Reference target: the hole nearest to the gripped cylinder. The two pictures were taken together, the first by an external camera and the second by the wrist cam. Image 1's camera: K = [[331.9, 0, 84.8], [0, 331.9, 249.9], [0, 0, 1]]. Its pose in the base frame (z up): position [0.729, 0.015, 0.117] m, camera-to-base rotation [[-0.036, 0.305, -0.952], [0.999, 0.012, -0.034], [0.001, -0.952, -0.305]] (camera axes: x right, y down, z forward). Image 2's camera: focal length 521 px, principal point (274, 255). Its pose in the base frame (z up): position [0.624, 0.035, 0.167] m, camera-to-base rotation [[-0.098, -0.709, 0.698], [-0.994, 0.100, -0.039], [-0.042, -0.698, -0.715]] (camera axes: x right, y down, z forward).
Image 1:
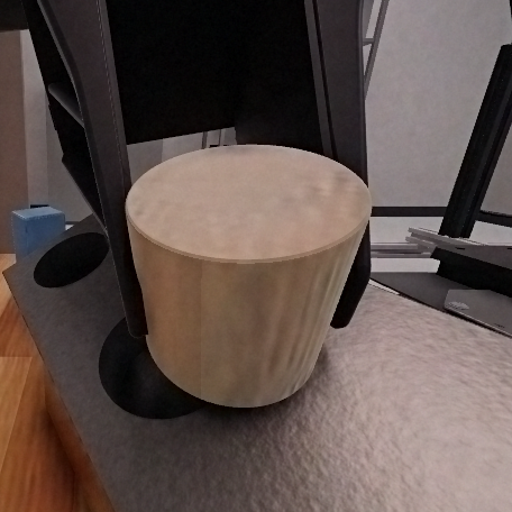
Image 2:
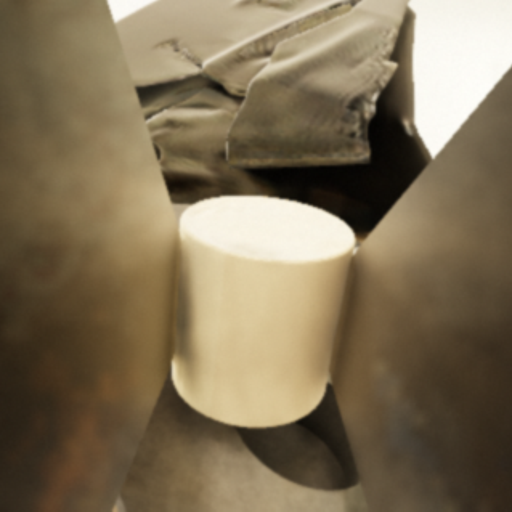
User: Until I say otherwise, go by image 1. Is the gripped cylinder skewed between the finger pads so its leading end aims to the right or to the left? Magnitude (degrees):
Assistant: 0°

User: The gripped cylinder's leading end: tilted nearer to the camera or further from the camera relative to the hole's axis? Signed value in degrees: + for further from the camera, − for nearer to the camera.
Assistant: 5

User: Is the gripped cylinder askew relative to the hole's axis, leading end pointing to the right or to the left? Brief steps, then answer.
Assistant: Leading end at (223, 332)
20 mm back along its center line: (229, 246)
If it were straight, that would be at (197, 247)
The difference has a component of 28.7 px to the right
At about 7.11 px/mm, that's 28.7 / 7.11 = 4.0 mm
Its rear end leans asin(4.0 / 20) = 12° that way, so its leading end points to the left
Answer: Left

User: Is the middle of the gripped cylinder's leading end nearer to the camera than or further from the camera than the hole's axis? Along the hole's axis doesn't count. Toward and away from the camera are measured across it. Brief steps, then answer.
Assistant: Image 1: leading end at (223, 332), hole at (162, 350)
Image 2: leading end at (249, 374), hole at (305, 422)
Let g be the gap along the axis, d the offset away from image 1's camera, and s the offset to the right in image 1
s ≈ 12.1 mm
In image 1 it looks -1.4 mm out along the axis: 0.64 g + 0.76 d - 0.1 s = -1.4
In image 2 it looks 2.3 mm out along the axis: 0.76 g - 0.55 d - 0.34 s = 2.3
Solving: g = 5.1 mm, d = -4.6 mm
Answer: Nearer
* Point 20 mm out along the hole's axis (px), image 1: (129, 281)
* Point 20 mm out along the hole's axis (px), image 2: (348, 339)
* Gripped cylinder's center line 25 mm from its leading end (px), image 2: (265, 249)
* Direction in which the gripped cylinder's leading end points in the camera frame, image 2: [-0.12, 0.91, 0.40]
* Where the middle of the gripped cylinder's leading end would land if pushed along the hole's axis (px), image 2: (240, 394)
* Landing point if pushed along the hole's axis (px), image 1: (229, 350)
